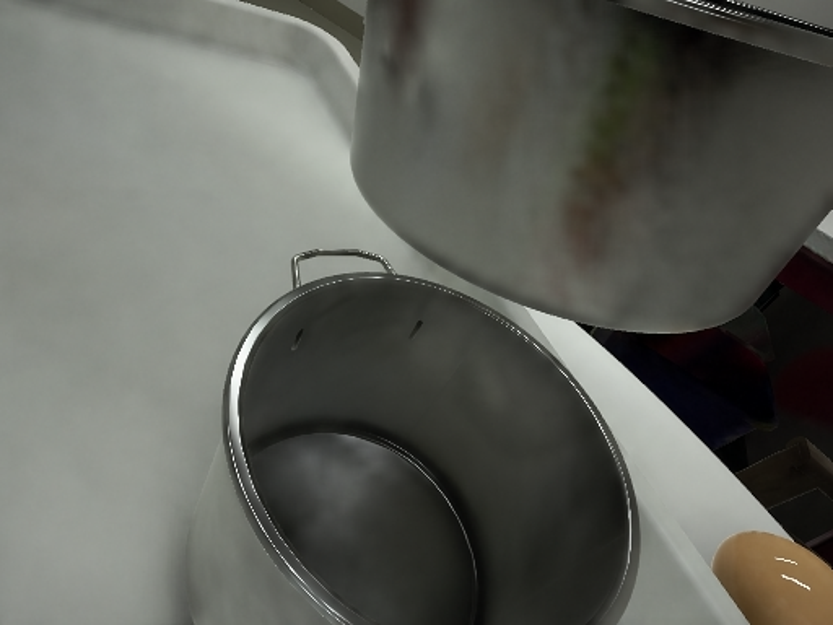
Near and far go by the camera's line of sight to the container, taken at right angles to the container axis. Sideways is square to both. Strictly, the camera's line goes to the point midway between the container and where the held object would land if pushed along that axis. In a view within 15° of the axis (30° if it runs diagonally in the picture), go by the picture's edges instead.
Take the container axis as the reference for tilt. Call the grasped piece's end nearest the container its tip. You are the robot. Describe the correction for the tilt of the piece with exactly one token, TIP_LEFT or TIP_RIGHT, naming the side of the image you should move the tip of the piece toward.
TIP_LEFT

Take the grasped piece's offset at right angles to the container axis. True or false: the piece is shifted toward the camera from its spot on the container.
False

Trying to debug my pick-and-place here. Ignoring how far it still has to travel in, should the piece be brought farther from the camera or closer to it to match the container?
Closer
